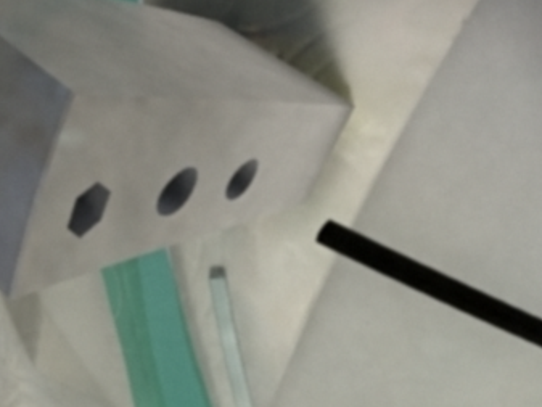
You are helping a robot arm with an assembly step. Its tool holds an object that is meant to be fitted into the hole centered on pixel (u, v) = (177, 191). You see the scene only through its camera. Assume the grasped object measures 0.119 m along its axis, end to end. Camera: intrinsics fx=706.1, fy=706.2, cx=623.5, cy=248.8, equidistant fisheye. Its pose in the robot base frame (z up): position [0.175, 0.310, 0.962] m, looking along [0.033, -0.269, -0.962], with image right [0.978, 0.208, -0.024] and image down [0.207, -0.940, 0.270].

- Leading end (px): (323, 230)
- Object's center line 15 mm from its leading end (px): (417, 276)
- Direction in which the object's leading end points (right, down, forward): [-0.89, -0.42, -0.15]
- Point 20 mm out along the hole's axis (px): (283, 263)
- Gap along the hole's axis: 22 mm
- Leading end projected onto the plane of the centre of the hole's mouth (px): (207, 155)
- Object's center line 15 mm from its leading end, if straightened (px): (411, 285)
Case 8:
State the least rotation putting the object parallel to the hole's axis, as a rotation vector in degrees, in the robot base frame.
[-1, -3, -5]
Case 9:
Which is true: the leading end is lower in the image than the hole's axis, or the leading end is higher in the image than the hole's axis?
Higher
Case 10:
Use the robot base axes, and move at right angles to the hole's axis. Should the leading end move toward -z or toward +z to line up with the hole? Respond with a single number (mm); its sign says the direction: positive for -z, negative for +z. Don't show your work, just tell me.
-5
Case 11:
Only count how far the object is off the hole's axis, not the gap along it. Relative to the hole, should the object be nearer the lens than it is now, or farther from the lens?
Nearer
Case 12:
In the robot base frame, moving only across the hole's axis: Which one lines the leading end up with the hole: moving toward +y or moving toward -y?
-y
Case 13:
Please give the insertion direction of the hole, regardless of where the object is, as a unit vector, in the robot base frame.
[-0.94, 0.33, 0.00]
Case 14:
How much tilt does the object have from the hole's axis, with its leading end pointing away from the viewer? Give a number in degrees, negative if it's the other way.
-0.6
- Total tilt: 6.0°
